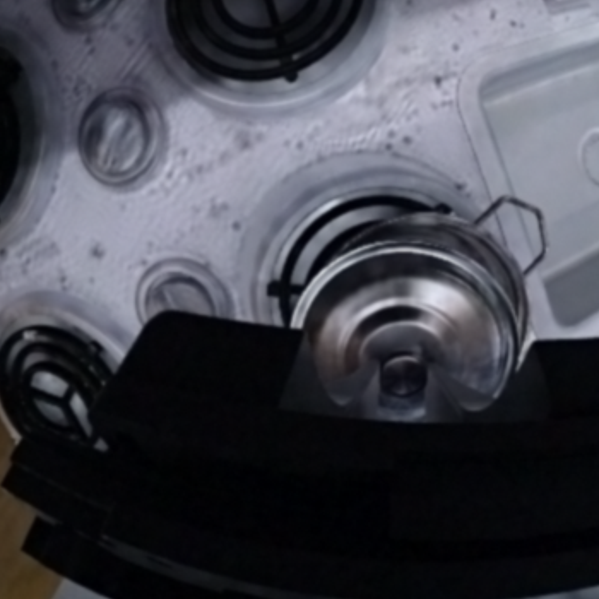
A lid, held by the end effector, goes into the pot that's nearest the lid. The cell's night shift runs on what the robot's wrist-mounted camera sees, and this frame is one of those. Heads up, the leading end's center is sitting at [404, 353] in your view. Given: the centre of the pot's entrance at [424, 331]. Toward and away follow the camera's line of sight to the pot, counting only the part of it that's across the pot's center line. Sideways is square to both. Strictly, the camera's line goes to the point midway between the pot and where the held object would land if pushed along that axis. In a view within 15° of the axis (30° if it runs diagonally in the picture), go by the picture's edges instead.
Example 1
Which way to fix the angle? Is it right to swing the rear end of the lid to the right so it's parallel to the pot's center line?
Yes
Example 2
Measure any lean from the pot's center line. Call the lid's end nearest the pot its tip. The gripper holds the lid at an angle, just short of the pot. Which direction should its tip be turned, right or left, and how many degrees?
Left, 10.3 degrees
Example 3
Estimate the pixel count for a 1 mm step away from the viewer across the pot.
2.2
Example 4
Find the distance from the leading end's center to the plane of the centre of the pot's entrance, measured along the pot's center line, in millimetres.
12
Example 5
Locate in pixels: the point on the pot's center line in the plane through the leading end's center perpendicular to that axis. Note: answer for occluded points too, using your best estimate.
[431, 340]
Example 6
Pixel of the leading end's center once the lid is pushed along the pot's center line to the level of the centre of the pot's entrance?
[398, 343]
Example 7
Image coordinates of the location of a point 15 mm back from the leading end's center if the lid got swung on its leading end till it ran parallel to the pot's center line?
[411, 368]
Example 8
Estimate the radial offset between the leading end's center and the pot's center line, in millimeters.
12
